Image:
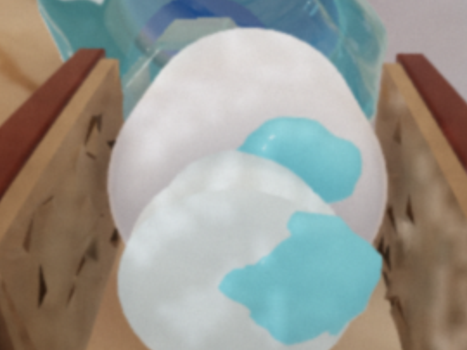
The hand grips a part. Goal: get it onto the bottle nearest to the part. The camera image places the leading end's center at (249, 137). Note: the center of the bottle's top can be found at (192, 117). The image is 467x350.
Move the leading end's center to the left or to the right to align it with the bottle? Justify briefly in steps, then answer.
Leading end at (249, 137), bottle at (192, 117)
Gap along the axis ≈ 7.0 mm
Pushed straight on, it lands at (250, 120)
Its miss has a component of 58.3 px to the right
Scale that way ≈ 6.56 px/mm
Offset = 58.3 / 6.56 = 8.9 mm
Answer: Left
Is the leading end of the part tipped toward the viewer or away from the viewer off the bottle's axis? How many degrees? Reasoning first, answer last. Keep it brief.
If it were straight, the part would be seen about 22° from end-on
It's seen about 19° from end-on
Its back end leans 22 - 19 = 3° toward the viewer, so its leading end points away from the viewer
Answer: Away, 3°
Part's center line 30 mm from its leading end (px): (244, 244)
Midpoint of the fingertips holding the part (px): (249, 139)
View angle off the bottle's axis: 21°
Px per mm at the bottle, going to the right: 6.5
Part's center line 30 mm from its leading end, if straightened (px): (242, 255)
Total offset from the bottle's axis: 9.0 mm
